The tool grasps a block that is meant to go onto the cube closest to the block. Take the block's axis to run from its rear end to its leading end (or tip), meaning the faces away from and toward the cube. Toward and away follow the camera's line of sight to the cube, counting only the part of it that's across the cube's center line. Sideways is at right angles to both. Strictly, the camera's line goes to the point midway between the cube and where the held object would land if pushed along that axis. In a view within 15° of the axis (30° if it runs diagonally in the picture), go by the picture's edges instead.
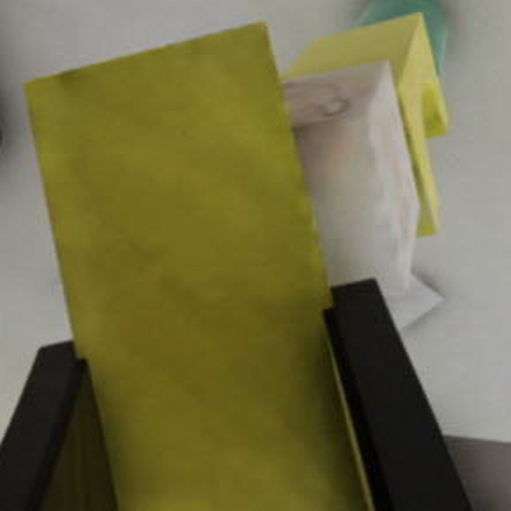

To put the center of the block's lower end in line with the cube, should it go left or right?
right
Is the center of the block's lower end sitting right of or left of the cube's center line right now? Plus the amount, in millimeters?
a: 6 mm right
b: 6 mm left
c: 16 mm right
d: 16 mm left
b
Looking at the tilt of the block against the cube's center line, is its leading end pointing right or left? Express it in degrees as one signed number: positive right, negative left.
-15.3
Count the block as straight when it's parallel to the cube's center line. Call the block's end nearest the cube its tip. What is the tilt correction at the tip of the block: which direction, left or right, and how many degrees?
Right, 15.3°
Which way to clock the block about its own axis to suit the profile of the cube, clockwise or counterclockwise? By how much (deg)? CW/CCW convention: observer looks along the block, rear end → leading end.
counterclockwise, 2.5 degrees
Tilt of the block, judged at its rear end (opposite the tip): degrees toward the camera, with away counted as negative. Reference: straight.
11.3°
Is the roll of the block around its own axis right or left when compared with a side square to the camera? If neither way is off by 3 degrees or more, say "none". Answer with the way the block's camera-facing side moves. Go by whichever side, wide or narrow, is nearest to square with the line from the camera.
left
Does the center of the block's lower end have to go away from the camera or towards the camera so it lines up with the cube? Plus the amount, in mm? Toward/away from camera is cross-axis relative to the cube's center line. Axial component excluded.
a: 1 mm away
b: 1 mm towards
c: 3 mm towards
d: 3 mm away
c
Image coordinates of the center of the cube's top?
(290, 220)
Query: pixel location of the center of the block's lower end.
(207, 272)
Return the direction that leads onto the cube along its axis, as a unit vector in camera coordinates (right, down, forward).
[0.32, -0.37, 0.87]
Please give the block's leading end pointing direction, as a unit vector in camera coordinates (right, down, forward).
[0.00, -0.33, 0.94]
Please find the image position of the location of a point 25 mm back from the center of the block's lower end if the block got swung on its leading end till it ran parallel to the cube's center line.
(122, 409)
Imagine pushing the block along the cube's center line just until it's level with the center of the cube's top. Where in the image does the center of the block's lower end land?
(244, 214)
